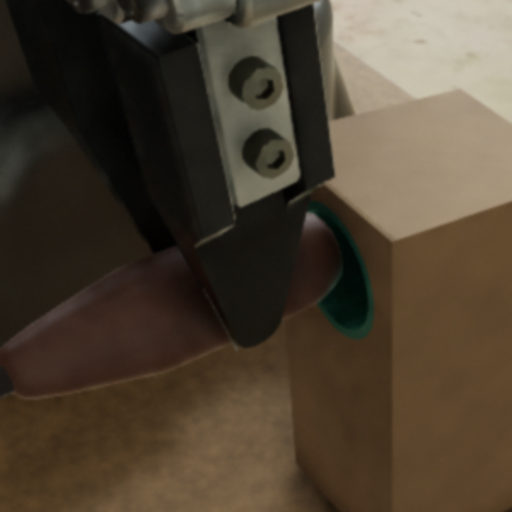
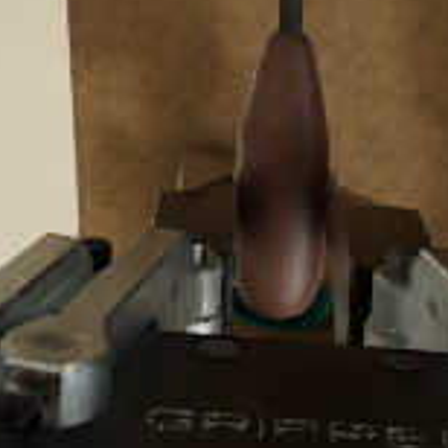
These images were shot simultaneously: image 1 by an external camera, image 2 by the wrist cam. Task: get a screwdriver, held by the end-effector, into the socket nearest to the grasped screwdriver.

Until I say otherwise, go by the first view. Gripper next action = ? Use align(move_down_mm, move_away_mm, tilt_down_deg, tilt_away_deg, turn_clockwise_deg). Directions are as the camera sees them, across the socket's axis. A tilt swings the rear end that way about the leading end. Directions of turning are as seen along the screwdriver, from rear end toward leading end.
align(4.6, 4.0, -4, 3, 0)
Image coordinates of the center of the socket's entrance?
x=333, y=271
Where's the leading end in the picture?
x=324, y=245
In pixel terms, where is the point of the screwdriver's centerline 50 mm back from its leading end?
x=19, y=371
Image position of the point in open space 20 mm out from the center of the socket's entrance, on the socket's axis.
x=223, y=309
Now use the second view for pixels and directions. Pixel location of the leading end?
x=275, y=304
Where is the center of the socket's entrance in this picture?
x=273, y=295
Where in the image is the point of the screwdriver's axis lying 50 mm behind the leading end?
x=289, y=41
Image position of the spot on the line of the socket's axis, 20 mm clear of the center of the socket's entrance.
x=287, y=195
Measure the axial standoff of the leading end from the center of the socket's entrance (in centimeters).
0.2 cm
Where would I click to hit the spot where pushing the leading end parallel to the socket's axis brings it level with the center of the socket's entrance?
x=274, y=312
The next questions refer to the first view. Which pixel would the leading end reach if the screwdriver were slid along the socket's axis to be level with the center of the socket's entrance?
x=332, y=242
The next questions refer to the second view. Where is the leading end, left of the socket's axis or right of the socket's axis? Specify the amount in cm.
right, 0.1 cm
